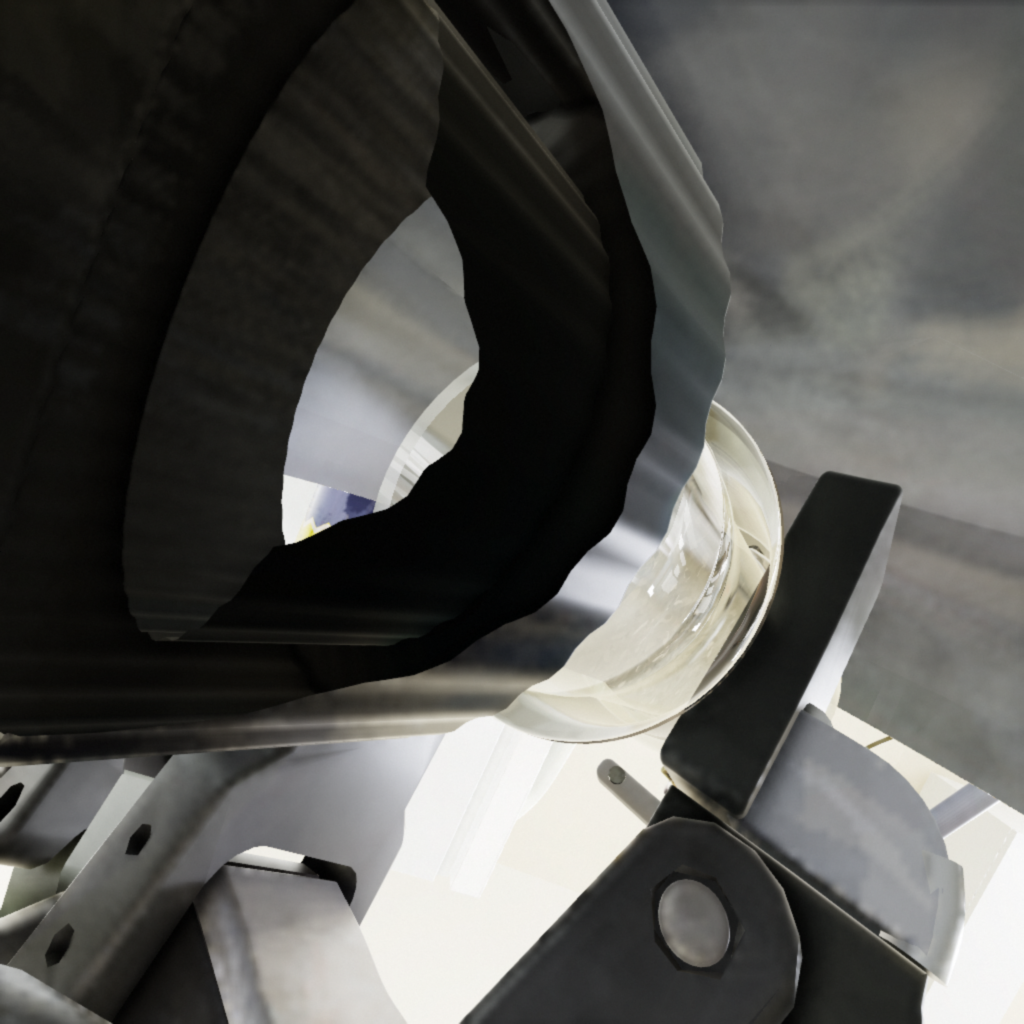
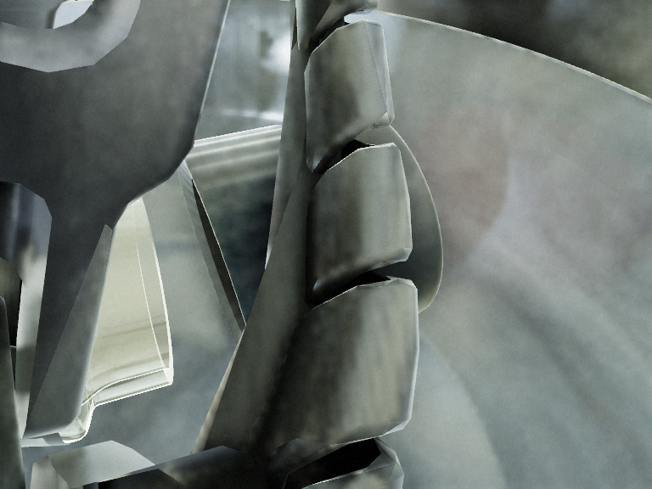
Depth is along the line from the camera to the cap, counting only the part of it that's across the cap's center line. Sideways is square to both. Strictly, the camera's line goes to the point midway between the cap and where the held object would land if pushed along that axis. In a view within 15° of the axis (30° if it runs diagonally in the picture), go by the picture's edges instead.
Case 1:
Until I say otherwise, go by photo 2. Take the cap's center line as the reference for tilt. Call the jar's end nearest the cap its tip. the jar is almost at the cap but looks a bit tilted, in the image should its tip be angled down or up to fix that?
its tip should be angled up.
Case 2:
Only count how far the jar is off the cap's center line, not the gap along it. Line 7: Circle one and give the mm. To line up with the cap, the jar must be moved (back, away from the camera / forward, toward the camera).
Back, away from the camera, 2.1 mm
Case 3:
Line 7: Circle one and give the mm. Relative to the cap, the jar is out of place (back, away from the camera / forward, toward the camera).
Forward, toward the camera, 2.1 mm
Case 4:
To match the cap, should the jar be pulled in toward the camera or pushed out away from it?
Pushed out
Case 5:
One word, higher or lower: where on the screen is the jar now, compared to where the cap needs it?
higher
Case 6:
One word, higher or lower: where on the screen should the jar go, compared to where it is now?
lower
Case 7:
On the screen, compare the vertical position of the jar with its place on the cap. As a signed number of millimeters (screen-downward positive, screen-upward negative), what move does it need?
+1.7 mm
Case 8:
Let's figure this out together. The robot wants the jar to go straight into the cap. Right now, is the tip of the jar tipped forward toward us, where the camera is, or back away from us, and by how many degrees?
Back away from us, 8.3 degrees.
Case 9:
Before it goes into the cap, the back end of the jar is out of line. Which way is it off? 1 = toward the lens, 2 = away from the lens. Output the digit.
1
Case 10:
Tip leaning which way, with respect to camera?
Away from the camera.
